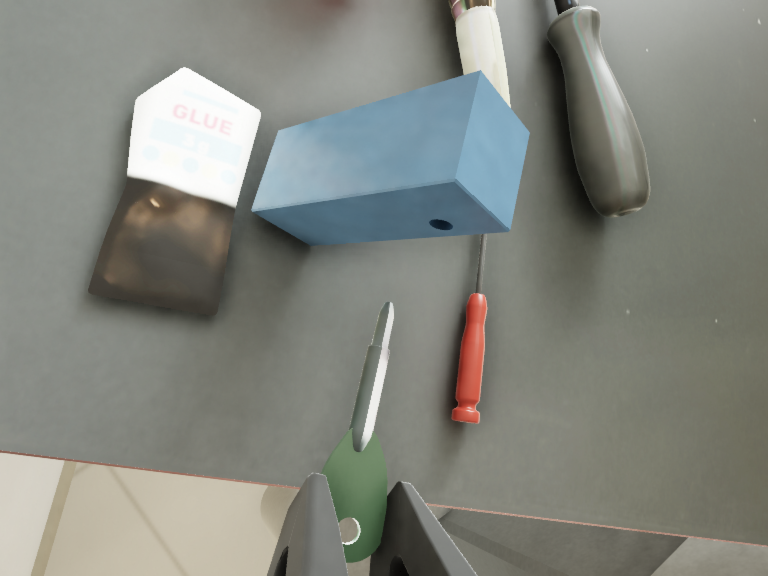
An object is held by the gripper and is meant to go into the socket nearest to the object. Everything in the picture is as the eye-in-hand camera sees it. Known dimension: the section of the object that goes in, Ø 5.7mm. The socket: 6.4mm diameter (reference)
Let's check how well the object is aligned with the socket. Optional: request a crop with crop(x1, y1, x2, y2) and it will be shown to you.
crop(310, 150, 580, 420)
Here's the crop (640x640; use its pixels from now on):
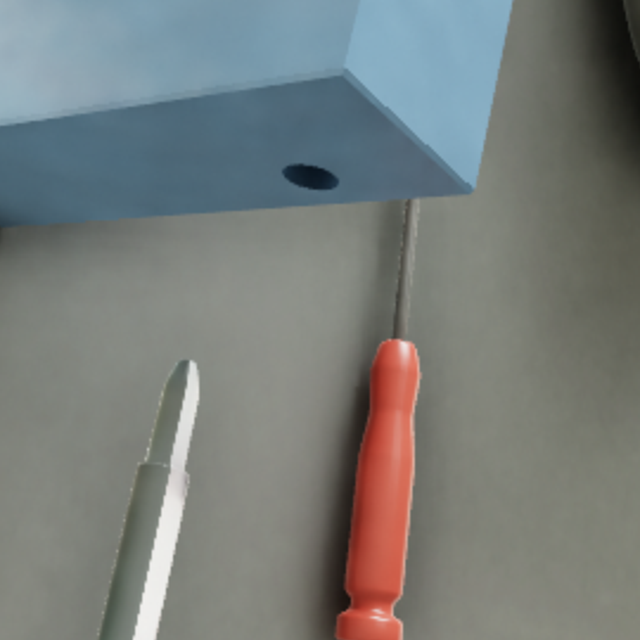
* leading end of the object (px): (187, 361)
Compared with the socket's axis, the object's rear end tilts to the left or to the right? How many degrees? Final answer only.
2 degrees right
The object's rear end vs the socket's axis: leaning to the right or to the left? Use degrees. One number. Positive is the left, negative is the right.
-2
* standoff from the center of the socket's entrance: 23.6 mm
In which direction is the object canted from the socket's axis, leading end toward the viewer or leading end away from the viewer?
away
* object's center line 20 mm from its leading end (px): (147, 539)
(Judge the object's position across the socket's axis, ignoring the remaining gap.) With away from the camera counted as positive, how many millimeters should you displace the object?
-1.8 mm
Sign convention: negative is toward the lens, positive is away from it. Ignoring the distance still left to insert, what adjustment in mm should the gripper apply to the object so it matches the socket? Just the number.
-1.8
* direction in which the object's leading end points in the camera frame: [0.21, -0.91, 0.36]
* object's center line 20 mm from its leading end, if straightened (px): (141, 540)
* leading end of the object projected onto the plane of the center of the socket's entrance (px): (237, 166)
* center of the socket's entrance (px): (310, 177)
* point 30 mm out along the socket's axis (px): (249, 433)
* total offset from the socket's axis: 8.5 mm
